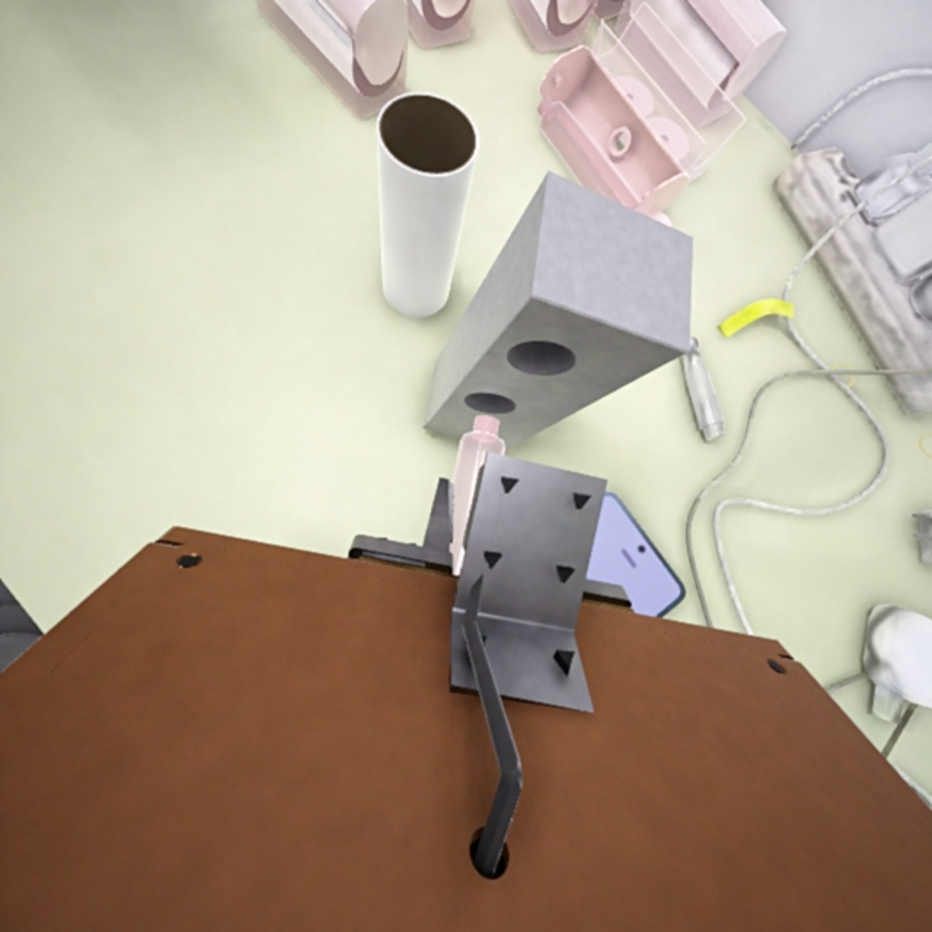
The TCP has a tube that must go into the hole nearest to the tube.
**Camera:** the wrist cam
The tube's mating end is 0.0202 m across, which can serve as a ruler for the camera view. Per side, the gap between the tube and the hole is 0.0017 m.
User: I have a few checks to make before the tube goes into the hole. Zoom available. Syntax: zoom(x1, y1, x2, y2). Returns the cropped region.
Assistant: zoom(400, 350, 560, 510)
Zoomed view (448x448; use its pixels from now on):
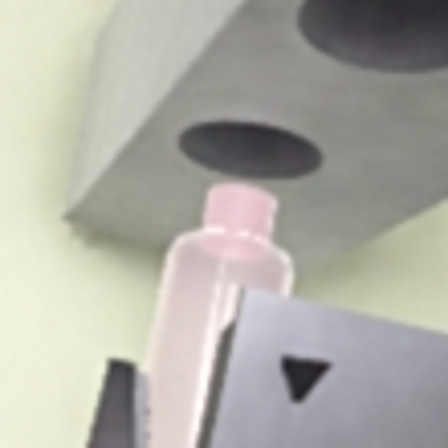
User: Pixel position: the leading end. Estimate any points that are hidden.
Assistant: x=243, y=196
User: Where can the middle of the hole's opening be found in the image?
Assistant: x=250, y=152
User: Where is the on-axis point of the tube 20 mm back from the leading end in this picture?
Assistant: x=220, y=314
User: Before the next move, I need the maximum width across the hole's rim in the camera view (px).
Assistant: 148 px
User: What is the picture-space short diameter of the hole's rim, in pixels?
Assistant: 57 px
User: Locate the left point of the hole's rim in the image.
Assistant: x=177, y=141
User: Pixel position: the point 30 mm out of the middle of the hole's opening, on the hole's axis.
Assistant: x=223, y=332
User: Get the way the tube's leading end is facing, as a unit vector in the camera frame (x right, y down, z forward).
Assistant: [0.19, -0.96, 0.21]
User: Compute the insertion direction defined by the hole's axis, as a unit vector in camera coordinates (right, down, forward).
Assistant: [0.15, -0.96, 0.24]
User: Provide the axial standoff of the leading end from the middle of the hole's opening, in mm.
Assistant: 6.5 mm
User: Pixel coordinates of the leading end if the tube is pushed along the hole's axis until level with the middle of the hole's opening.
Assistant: x=248, y=158
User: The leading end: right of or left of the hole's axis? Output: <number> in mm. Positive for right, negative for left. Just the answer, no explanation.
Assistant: -0.1
